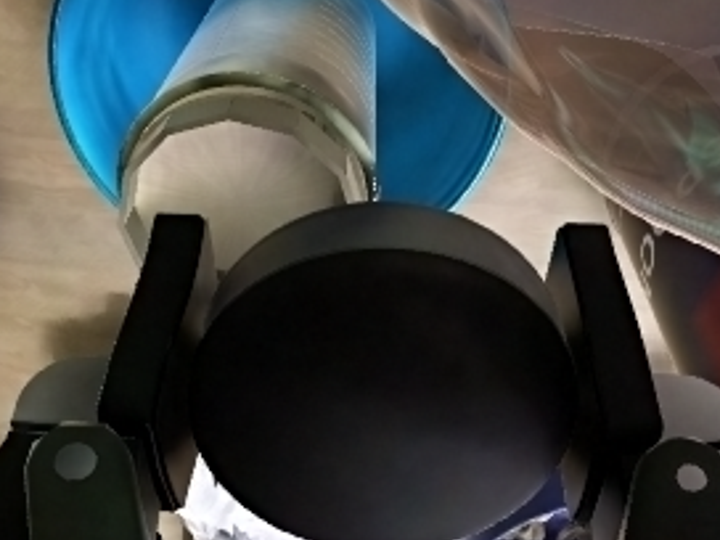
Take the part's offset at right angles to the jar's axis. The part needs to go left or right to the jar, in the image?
Left

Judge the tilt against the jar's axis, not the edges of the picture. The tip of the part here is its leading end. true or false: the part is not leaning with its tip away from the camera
false

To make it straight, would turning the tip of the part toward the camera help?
Yes

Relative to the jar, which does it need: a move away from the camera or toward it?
away
